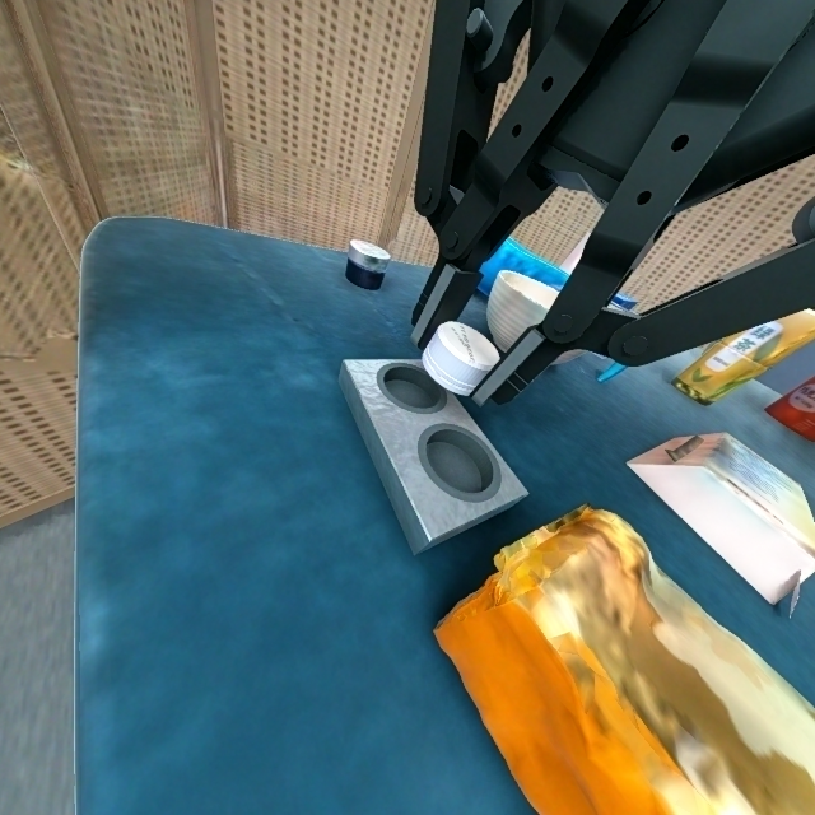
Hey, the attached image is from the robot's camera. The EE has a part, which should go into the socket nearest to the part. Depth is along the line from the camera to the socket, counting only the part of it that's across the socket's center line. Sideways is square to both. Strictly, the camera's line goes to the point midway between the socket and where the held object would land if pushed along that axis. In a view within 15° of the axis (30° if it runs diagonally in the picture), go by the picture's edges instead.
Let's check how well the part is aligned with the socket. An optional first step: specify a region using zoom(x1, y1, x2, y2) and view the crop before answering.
zoom(340, 280, 530, 470)
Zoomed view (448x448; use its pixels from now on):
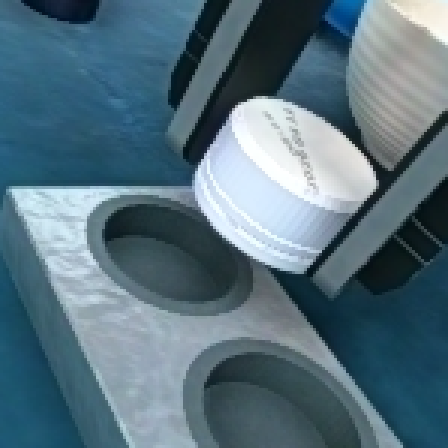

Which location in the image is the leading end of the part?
[264, 213]

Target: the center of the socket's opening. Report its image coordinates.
[172, 250]

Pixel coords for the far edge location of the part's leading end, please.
[279, 179]

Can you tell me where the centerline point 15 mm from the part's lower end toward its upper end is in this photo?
[306, 156]

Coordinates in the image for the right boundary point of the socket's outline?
[235, 283]

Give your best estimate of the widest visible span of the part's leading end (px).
161 px

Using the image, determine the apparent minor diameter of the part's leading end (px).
81 px

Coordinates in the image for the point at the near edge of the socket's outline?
[148, 289]

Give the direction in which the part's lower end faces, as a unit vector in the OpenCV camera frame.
[-0.41, 0.63, 0.66]

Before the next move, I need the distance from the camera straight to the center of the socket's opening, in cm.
14.5 cm

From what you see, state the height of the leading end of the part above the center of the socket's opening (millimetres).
22.4 mm

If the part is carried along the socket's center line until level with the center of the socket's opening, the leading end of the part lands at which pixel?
[221, 289]

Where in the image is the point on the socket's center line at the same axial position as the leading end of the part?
[209, 172]

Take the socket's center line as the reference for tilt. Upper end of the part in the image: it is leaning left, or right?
right

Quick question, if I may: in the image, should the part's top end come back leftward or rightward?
It should come back 5° leftward.

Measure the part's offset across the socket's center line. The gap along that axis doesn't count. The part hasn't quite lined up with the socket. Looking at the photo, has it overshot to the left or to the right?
It has overshot to the right.

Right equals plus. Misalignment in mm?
14.3 mm

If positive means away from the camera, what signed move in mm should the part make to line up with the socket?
+4.6 mm

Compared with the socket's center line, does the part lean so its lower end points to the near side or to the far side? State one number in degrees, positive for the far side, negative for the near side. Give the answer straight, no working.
1
